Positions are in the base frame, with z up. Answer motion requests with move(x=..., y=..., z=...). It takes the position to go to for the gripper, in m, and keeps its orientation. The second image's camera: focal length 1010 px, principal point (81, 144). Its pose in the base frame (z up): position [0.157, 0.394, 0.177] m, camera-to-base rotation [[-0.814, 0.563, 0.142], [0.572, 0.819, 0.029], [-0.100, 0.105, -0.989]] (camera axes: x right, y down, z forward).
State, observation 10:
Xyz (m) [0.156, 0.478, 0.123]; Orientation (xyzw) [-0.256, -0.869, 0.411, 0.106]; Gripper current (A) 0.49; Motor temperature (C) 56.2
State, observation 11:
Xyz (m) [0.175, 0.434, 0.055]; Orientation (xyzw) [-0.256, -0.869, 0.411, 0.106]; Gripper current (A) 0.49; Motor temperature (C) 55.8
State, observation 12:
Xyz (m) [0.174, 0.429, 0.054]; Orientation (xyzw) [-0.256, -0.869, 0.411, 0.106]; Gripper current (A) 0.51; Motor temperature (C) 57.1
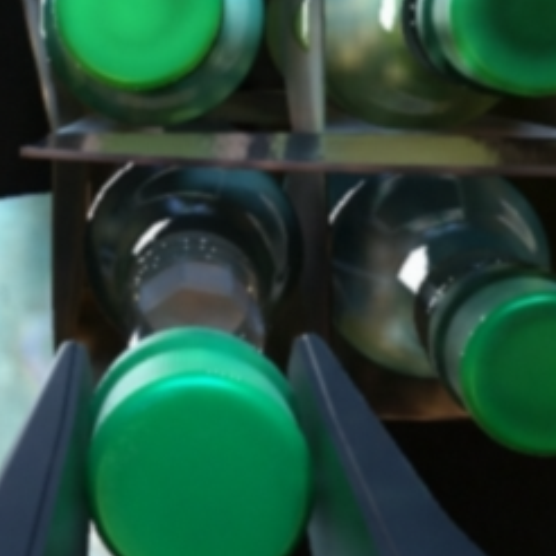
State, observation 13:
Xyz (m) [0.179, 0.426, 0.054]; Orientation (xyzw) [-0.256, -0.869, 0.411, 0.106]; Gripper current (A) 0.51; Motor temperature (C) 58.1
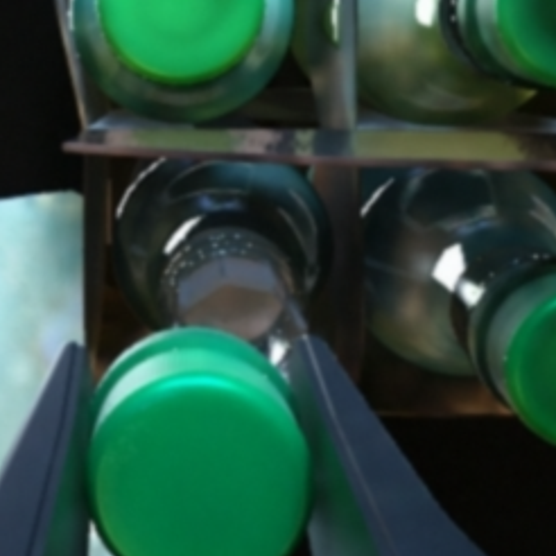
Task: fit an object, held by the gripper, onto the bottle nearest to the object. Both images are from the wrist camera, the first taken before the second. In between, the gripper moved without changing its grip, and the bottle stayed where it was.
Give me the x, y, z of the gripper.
[0.179, 0.426, 0.054]
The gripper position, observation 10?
[0.156, 0.478, 0.123]
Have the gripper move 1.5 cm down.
move(x=0.179, y=0.426, z=0.039)
